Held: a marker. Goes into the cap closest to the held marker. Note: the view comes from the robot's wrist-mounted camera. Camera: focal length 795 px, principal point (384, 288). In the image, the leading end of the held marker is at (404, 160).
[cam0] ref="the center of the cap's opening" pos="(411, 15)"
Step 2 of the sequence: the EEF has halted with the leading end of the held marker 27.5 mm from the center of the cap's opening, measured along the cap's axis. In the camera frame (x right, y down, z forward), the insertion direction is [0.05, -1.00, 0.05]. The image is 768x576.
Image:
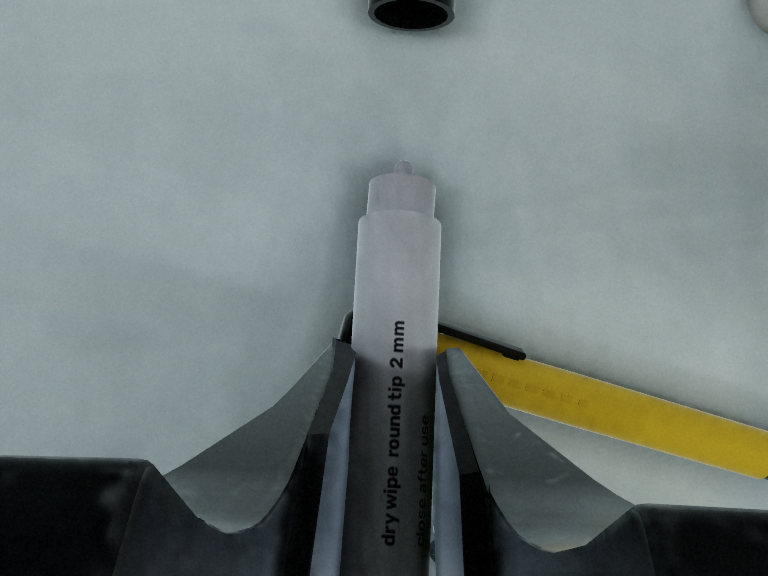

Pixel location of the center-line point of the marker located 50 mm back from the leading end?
(392, 422)

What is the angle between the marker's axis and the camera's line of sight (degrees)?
66 degrees

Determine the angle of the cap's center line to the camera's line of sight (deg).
68 degrees

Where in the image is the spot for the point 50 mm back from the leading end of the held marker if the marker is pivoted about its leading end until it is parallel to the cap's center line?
(391, 421)

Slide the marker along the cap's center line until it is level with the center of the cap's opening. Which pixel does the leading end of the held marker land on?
(411, 21)

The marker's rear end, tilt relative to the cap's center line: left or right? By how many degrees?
0 degrees

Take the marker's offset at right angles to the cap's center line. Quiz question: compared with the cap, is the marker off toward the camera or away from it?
Away from it

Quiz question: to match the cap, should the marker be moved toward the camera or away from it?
Toward it

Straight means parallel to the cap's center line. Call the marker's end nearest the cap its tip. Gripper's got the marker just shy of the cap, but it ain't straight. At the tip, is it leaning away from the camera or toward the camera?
Away

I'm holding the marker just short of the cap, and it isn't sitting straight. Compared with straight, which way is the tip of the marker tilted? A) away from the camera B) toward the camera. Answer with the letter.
A
